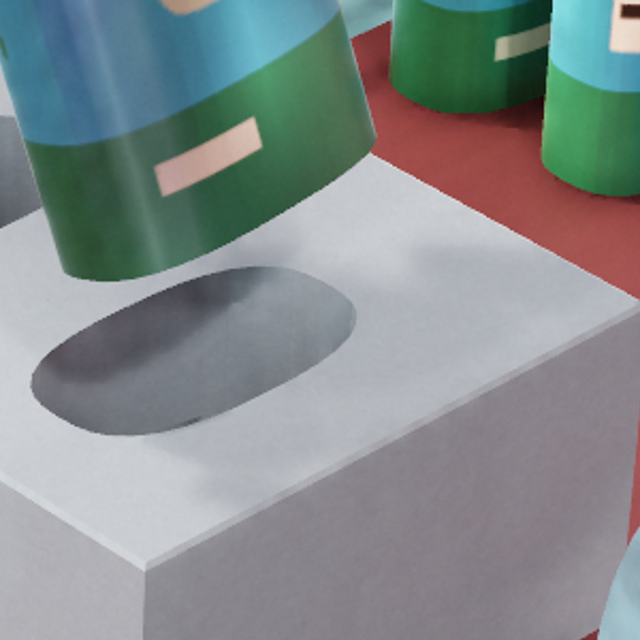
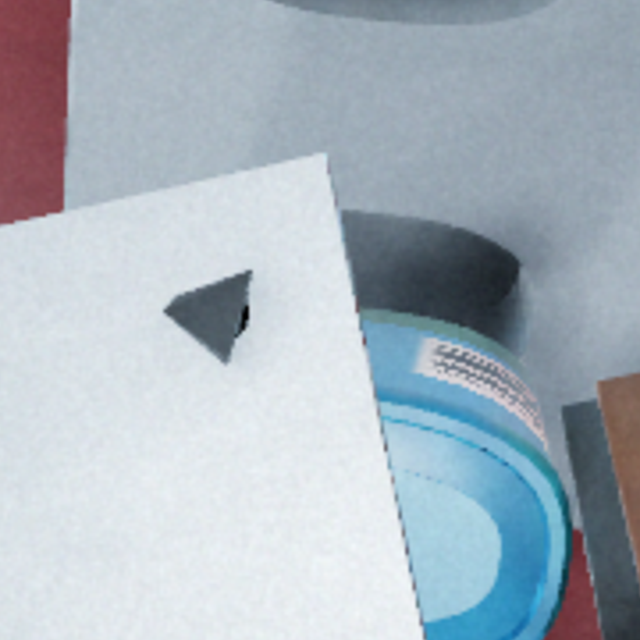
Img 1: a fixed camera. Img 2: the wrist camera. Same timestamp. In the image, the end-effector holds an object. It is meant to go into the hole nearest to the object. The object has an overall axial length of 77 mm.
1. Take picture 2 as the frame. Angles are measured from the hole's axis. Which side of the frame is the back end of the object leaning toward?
Left
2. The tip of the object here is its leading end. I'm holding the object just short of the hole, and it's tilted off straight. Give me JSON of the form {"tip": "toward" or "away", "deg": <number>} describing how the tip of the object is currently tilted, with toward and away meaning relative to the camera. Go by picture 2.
{"tip": "away", "deg": 20}
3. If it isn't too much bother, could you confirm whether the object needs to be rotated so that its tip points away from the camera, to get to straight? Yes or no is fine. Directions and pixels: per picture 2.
No
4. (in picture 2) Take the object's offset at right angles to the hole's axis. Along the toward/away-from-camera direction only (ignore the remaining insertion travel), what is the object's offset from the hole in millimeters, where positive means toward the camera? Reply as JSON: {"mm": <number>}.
{"mm": -2.7}
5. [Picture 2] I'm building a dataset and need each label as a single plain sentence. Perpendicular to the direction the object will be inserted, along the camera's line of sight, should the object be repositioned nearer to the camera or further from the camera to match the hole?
It should be repositioned nearer to the camera.
